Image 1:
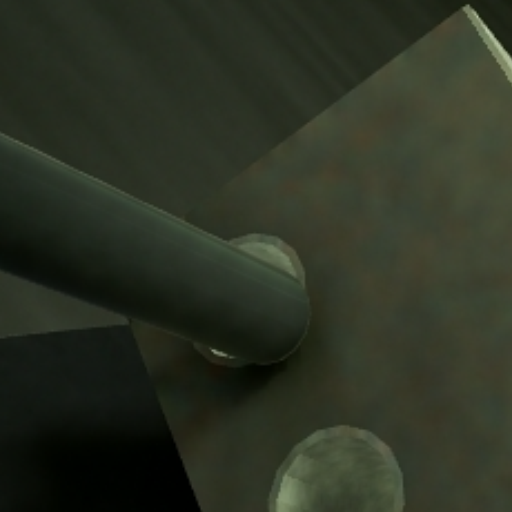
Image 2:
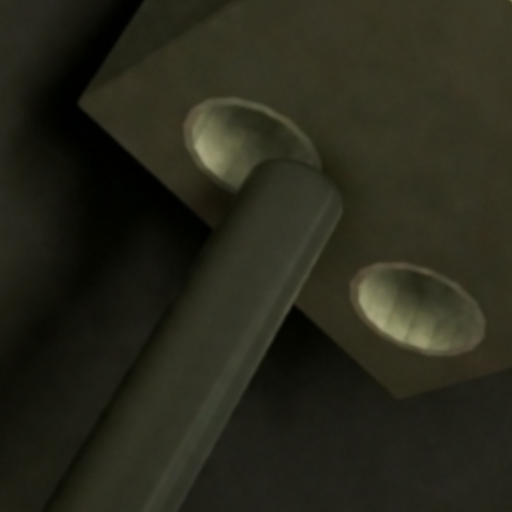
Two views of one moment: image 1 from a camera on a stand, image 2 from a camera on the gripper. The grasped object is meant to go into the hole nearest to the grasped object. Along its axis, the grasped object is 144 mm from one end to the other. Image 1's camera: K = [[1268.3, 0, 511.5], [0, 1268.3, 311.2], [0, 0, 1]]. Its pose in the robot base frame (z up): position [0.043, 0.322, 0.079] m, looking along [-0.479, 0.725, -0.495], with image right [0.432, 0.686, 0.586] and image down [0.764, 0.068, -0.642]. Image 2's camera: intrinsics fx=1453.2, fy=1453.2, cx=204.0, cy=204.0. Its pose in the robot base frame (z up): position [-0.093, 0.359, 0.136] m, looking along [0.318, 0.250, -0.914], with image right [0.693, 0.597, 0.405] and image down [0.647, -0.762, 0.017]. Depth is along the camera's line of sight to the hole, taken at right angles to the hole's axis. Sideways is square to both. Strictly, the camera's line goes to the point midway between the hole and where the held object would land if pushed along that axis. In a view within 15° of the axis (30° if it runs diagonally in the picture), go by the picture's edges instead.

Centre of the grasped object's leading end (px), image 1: (278, 321)
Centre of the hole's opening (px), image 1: (244, 299)
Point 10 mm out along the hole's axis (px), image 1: (192, 268)
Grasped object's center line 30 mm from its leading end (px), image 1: (76, 235)
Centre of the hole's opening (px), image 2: (251, 153)
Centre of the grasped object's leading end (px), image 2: (302, 183)
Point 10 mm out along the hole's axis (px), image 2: (218, 216)
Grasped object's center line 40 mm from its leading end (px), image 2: (131, 479)
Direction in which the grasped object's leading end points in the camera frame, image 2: [0.45, -0.72, 0.53]
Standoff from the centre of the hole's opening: 1 mm
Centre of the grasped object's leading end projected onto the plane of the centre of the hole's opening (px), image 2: (304, 178)
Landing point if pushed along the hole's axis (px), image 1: (282, 323)
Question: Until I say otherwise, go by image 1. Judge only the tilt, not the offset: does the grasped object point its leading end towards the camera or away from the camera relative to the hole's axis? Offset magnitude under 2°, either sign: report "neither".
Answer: Towards
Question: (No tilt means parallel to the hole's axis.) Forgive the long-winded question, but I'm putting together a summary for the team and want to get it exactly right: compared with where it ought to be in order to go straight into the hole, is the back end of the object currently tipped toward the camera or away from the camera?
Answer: Away
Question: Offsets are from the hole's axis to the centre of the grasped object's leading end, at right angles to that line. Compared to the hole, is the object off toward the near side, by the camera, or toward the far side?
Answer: Toward the near side, 7 mm.
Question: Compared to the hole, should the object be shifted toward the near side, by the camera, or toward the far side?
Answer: Toward the far side, 7 mm.
